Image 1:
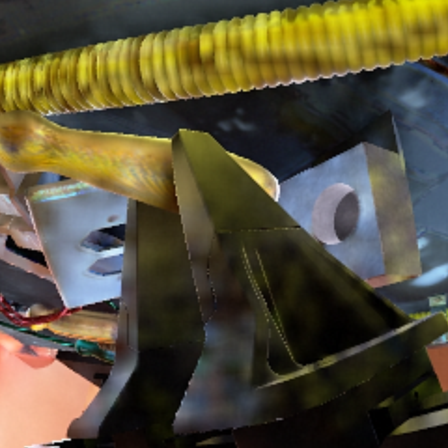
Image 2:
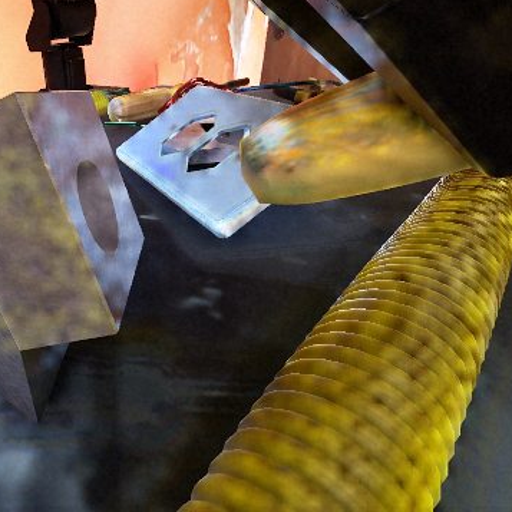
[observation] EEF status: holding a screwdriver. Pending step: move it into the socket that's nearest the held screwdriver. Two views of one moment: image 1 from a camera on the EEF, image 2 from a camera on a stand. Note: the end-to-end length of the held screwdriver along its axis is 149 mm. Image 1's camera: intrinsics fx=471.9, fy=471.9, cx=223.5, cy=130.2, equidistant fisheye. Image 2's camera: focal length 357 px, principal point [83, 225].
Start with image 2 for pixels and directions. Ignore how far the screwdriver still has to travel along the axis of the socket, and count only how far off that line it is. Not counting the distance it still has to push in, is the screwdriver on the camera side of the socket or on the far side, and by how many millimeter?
On the far side, 2.3 mm.
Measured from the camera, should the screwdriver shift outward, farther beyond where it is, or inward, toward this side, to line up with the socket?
Inward
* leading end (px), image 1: [269, 194]
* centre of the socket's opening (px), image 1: [334, 213]
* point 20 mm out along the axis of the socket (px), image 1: [294, 206]
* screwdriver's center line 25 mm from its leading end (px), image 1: [203, 182]
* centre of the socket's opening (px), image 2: [99, 205]
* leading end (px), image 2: [241, 174]
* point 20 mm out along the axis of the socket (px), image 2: [190, 176]
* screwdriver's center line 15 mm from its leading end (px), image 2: [327, 147]
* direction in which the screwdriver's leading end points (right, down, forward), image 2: [-0.89, 0.28, 0.36]
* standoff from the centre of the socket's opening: 29.2 mm
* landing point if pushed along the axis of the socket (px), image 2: [106, 216]
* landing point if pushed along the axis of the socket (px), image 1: [330, 206]
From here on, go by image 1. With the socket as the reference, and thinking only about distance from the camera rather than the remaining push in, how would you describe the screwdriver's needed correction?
Closer to the camera
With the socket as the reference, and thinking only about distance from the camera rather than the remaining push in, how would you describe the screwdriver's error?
Further from the camera than the target
